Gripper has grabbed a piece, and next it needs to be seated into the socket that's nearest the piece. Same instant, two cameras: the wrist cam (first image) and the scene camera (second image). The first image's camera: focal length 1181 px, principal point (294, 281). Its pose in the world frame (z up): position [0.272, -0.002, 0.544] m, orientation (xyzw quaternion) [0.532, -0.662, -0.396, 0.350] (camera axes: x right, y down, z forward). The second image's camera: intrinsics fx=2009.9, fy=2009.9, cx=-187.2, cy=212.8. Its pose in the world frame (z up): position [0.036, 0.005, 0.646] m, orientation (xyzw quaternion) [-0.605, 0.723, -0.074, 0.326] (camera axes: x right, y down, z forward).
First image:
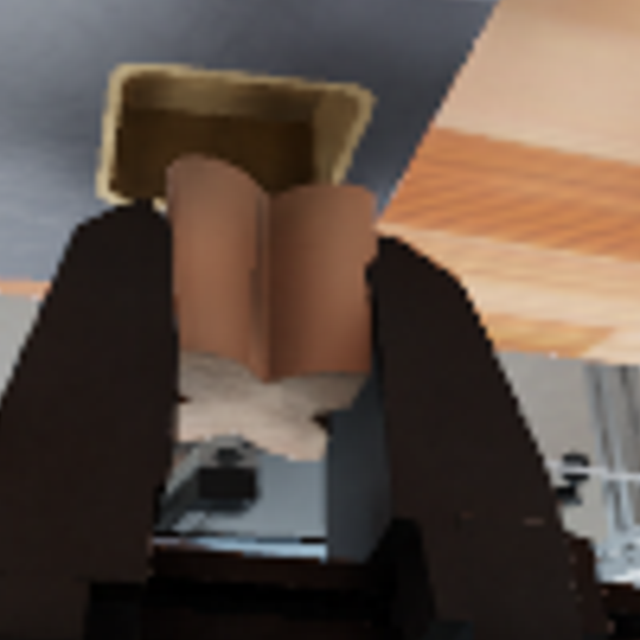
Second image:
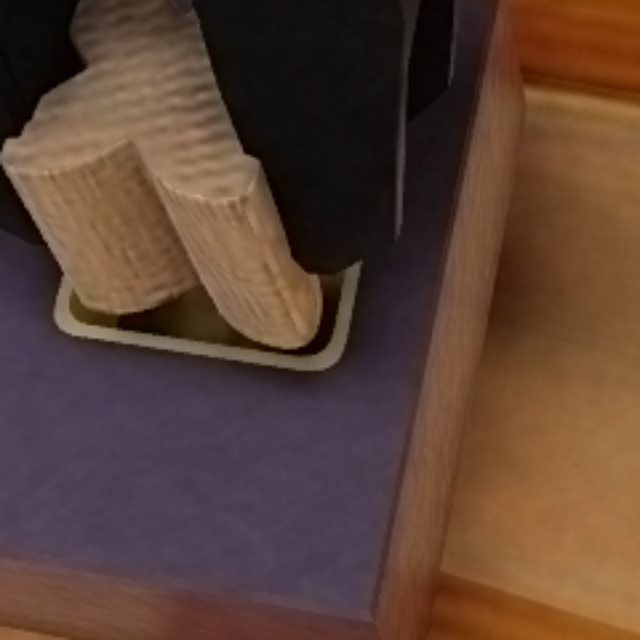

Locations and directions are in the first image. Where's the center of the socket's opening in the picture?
(230, 149)
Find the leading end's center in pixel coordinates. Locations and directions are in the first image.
(254, 228)
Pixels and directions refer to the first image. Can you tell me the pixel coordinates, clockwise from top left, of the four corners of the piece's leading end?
(174, 151), (385, 186), (320, 292), (136, 266)
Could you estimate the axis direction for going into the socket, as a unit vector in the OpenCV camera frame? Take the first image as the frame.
[-0.04, -0.90, 0.44]
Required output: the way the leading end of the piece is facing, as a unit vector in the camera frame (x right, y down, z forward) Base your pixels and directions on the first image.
[0.00, -0.86, 0.51]
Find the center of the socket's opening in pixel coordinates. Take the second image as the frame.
(220, 222)
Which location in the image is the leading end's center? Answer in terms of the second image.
(227, 224)
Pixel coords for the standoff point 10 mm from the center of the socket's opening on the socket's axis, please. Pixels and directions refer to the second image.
(198, 172)
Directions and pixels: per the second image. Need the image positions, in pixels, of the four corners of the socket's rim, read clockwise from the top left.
(126, 100), (382, 114), (327, 359), (60, 328)
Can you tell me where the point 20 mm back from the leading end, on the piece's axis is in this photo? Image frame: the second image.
(171, 104)
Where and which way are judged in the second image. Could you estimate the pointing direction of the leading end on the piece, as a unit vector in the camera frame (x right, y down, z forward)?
[0.41, 0.56, 0.72]
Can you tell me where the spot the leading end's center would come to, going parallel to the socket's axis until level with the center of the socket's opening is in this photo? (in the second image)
(244, 264)
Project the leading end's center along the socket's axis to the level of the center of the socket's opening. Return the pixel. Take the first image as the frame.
(253, 172)
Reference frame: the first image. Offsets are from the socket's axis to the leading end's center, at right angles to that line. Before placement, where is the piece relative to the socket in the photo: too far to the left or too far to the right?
It's too far to the right.
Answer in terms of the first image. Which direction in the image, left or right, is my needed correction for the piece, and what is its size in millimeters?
Left, 3 mm
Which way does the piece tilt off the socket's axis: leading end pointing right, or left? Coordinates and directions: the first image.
Right
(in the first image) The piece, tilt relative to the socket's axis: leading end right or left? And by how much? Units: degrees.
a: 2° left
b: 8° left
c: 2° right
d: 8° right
c
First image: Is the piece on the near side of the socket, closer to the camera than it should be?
No
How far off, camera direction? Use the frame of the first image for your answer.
5 mm too far from the camera.
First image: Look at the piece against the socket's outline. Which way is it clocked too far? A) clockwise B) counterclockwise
A
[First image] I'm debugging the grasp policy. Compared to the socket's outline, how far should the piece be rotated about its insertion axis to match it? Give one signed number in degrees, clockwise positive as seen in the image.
-5°
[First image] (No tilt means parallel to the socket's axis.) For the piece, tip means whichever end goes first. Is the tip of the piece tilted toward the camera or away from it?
away
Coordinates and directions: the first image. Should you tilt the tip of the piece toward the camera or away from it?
toward
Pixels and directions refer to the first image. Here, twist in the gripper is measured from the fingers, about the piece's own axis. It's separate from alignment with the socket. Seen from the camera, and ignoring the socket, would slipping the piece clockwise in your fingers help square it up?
No
